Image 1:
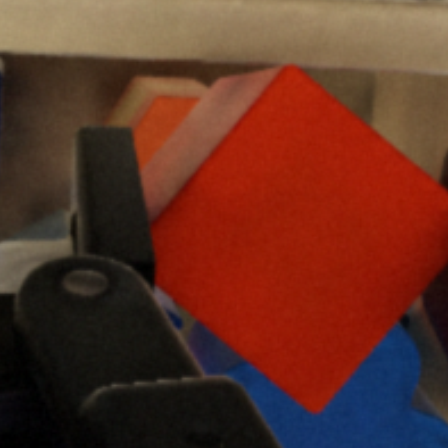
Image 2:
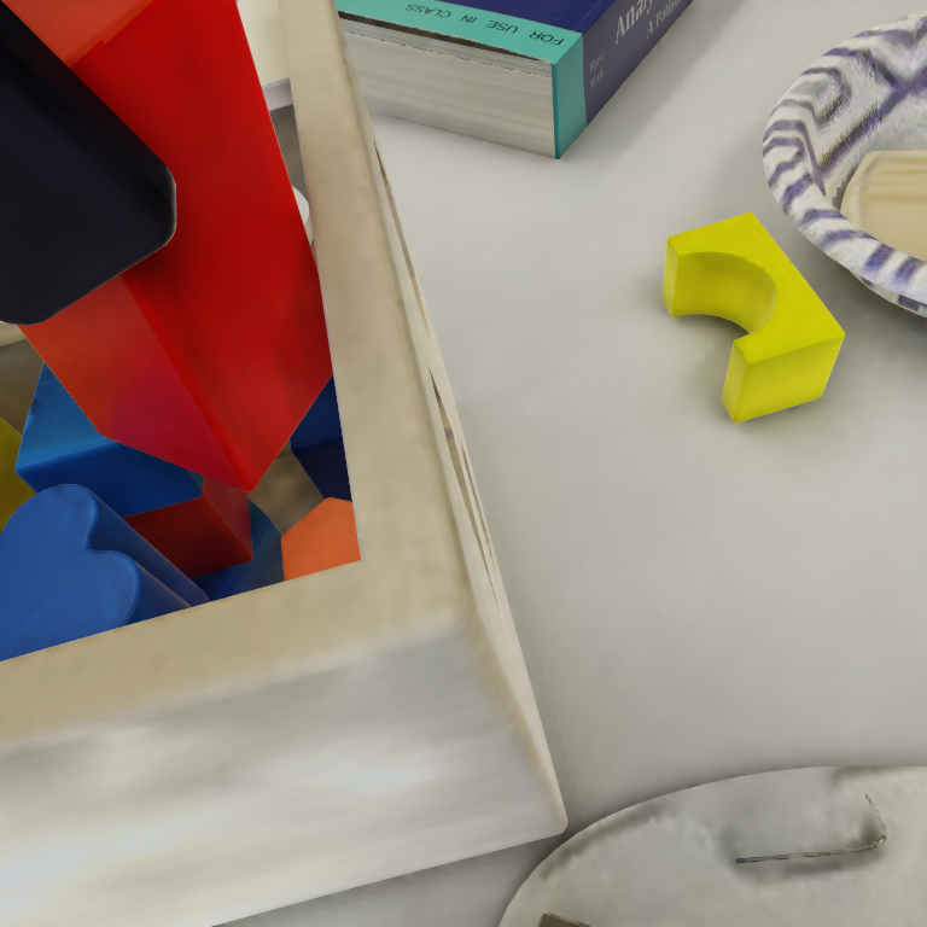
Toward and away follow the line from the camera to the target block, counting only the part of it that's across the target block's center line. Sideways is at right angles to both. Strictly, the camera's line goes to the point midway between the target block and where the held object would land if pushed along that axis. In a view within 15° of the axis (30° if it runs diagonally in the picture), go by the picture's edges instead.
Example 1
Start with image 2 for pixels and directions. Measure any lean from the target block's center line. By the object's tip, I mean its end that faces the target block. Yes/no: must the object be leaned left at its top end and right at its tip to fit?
yes
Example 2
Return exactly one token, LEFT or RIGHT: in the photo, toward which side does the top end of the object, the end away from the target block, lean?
RIGHT
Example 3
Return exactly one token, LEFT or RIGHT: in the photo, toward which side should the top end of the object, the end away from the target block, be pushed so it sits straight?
LEFT
